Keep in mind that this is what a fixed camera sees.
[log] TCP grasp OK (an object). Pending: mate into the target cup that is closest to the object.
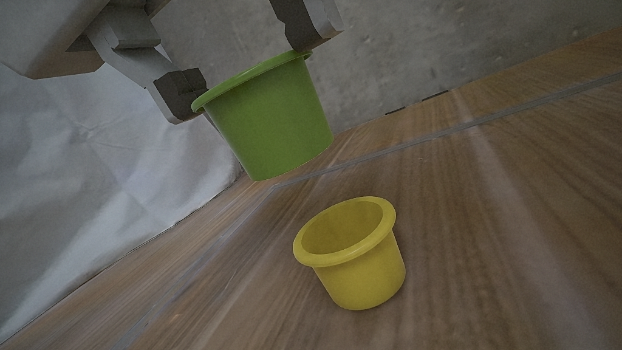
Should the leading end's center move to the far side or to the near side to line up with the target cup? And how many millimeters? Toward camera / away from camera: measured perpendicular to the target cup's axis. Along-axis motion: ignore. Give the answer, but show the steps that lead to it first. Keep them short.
Leading end at (292, 157), target cup at (340, 224)
Gap along the axis ≈ 43.6 mm
Pushed straight in, it lands at (333, 240)
Its miss has a component of 11.2 px to the near side
Scale that way ≈ 0.98 px/mm
Offset = 11.2 / 0.98 = 11.4 mm
So: far side, 11.4 mm

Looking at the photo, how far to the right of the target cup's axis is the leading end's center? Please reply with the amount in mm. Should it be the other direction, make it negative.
-6.4
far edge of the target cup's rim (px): (331, 208)
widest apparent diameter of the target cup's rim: 88 px
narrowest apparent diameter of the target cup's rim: 41 px
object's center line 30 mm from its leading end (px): (258, 91)
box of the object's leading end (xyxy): [251, 136, 334, 182]
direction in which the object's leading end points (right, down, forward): [0.43, 0.86, 0.29]
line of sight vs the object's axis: 78°
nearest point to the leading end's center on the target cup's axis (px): (303, 147)
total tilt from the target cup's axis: 2°
